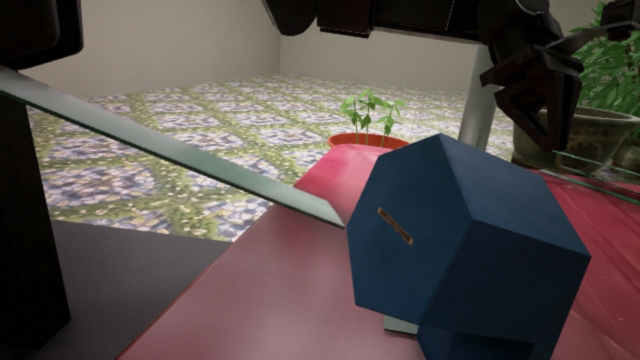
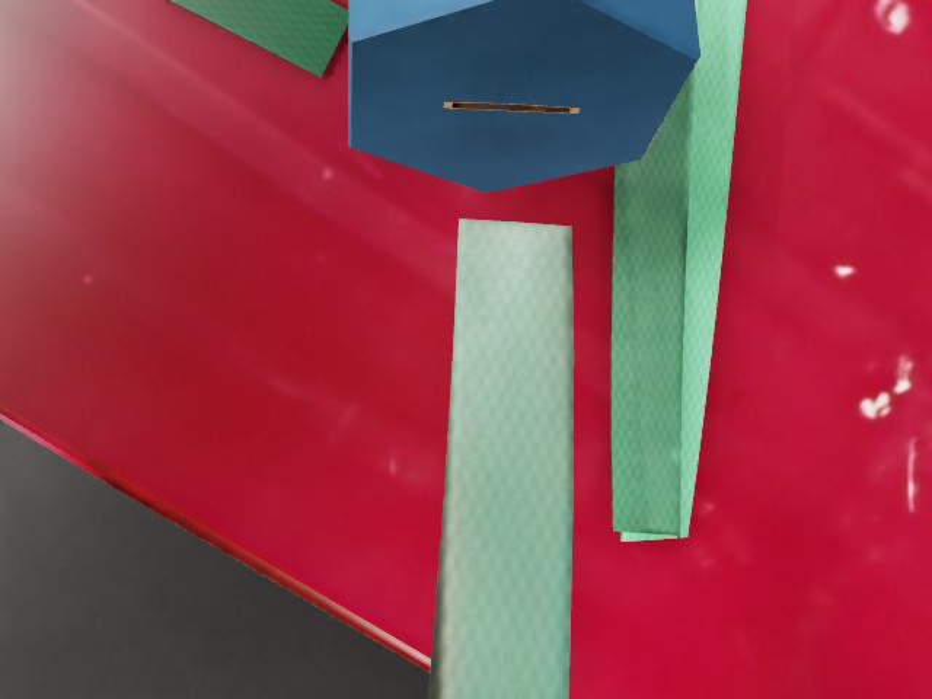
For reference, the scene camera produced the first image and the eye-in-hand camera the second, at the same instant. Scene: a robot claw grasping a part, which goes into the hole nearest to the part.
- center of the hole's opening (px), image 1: (393, 224)
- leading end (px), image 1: (337, 215)
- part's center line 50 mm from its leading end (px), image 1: (136, 131)
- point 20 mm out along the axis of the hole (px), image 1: (329, 206)
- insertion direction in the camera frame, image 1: [0.89, 0.27, 0.38]
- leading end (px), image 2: (515, 220)
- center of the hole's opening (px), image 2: (512, 107)
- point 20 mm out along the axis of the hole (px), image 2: (517, 233)
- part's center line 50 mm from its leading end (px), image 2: (492, 578)
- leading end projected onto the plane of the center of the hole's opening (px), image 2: (511, 114)
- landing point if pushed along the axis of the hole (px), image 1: (391, 229)

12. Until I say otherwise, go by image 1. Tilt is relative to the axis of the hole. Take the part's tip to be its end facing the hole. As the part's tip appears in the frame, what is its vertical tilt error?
Tip tilted down

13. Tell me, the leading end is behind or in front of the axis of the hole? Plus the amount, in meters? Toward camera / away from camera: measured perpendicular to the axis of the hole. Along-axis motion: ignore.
behind, 0.0004 m

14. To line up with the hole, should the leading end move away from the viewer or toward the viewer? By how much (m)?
toward, 0.0004 m

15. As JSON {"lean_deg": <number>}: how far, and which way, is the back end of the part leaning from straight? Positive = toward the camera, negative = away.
{"lean_deg": -4.2}

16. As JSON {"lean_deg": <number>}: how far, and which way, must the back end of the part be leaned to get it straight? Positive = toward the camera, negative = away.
{"lean_deg": 4.2}
